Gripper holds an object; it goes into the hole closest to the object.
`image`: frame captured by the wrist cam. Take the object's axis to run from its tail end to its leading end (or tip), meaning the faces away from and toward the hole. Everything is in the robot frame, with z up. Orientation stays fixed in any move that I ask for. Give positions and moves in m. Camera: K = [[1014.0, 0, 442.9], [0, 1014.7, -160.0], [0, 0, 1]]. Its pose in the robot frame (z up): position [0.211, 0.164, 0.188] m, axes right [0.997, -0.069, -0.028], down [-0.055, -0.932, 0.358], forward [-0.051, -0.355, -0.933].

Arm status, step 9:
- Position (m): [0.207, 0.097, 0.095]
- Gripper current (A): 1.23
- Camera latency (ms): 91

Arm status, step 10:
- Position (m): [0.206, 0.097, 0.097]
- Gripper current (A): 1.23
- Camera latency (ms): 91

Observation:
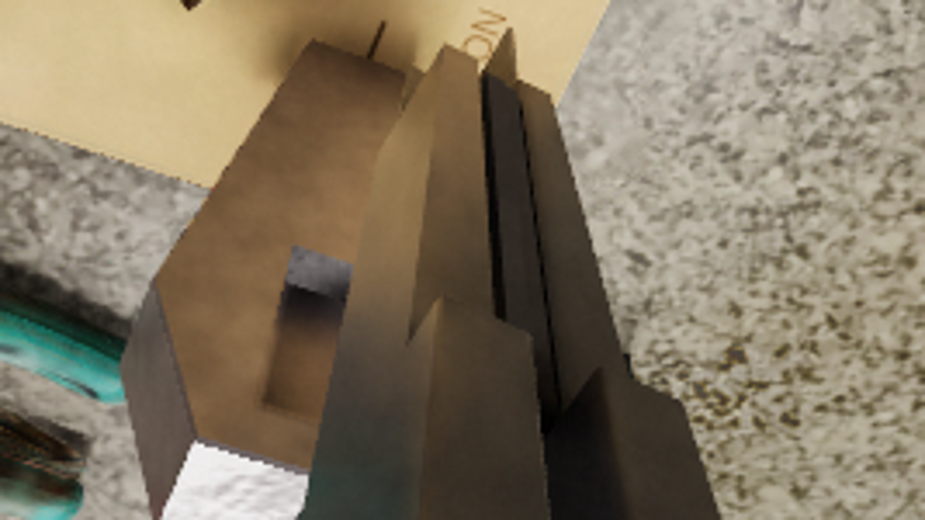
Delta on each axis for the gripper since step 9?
[-0.001, 0.000, 0.002]
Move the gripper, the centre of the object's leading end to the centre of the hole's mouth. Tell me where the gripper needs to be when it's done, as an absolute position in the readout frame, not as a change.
[0.188, 0.065, 0.096]
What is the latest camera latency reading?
91 ms
